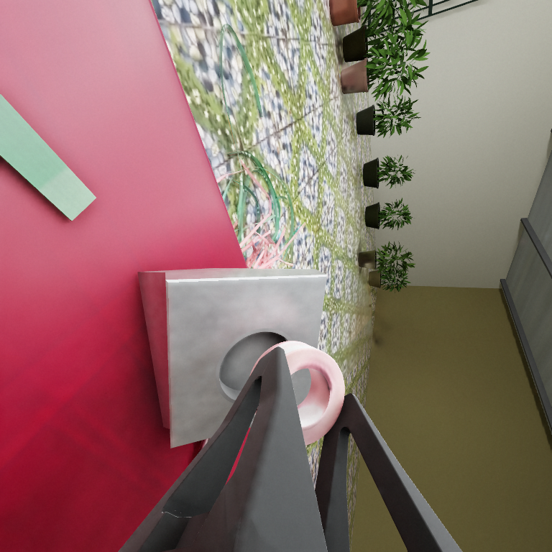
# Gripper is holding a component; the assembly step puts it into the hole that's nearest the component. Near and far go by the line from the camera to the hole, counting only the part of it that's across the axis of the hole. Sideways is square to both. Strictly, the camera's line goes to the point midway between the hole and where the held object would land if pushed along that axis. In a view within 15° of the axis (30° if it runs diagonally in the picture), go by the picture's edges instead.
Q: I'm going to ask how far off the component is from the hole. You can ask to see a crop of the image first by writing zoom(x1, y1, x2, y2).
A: zoom(170, 290, 340, 460)
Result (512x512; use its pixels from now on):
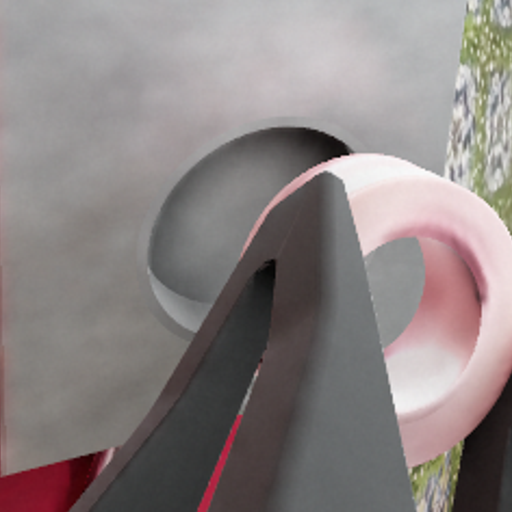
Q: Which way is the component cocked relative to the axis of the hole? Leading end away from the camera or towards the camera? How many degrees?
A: Away, 15°
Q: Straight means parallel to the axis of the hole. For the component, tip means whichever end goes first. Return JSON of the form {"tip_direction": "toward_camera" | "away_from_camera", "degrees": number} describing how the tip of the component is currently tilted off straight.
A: {"tip_direction": "away_from_camera", "degrees": 15}
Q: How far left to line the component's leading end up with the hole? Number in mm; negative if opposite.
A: 9.1
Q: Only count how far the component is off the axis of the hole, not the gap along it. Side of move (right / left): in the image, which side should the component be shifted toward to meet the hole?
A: Left
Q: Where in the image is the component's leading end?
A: (357, 282)
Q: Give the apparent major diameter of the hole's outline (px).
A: 247 px
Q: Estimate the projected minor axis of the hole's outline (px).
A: 190 px
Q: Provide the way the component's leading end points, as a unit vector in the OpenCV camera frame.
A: [-0.36, 0.03, 0.93]
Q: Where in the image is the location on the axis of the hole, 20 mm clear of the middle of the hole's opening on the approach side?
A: (306, 302)
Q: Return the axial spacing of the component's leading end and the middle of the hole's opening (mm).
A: 20.8 mm
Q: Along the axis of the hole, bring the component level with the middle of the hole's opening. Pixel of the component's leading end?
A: (312, 217)
